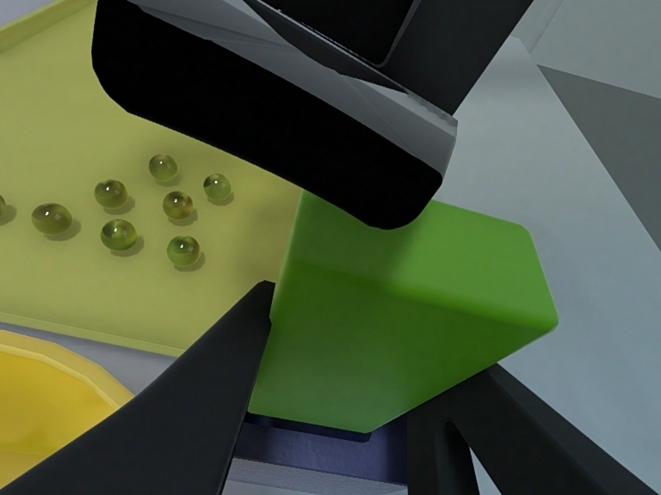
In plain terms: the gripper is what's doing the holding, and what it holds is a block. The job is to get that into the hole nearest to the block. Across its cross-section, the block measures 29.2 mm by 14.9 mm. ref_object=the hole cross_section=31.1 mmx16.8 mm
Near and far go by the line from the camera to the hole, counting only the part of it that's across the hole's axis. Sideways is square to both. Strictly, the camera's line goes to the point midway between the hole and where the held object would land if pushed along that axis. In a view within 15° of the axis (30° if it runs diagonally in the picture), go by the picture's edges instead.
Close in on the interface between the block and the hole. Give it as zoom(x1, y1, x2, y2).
zoom(140, 135, 500, 495)
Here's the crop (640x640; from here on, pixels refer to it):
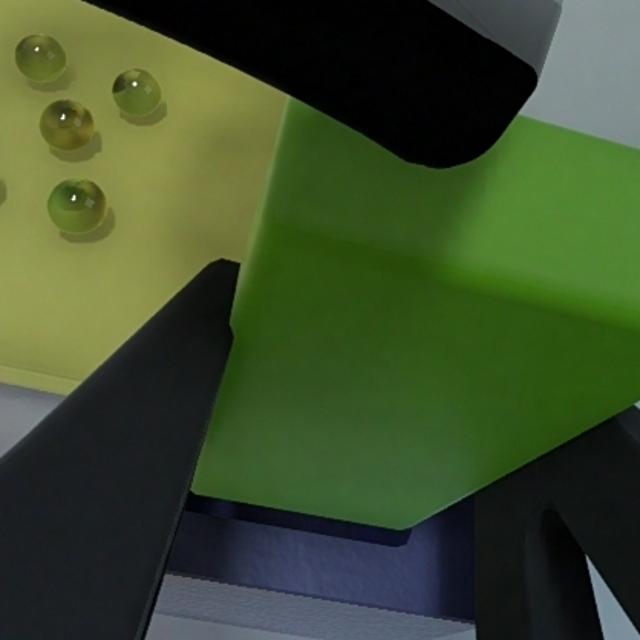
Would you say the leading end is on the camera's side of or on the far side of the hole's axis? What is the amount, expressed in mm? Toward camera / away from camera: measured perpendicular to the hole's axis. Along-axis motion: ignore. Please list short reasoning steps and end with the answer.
Leading end at [305, 454], hole at [302, 461]
Gap along the axis ≈ 3.4 mm
Pushed straight in, it lands at [301, 461]
Its miss has a component of 0.8 px towards the camera
Scale that way ≈ 7.5 px/mm
Offset = 0.8 / 7.5 = 0.1 mm
Final answer: 0.1 mm to the camera's side
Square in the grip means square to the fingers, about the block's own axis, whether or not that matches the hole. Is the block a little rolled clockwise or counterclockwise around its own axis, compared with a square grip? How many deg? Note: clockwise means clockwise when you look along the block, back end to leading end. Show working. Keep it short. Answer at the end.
Across its leading end, its midline runs from [196, 433] to [409, 473]
Square in the fingers, that would run from [196, 431] to [409, 475]
So it's rolled about 1° counterclockwise
Final answer: 1° counterclockwise
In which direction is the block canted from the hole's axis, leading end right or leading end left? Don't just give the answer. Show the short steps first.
Leading end at [305, 454]
50 mm back along its center line: [463, 253]
If it were straight, that would be at [427, 237]
The difference has a component of 39.4 px right
At about 14.45 px/mm, that's 39.4 / 14.45 = 2.7 mm
Its back end leans asin(2.7 / 50) = 3° that way, so its leading end points left
Final answer: left
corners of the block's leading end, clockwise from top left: [209, 379], [411, 420], [408, 533], [181, 494]
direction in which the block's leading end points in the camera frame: [-0.26, 0.59, 0.76]
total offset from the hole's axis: 0.2 mm
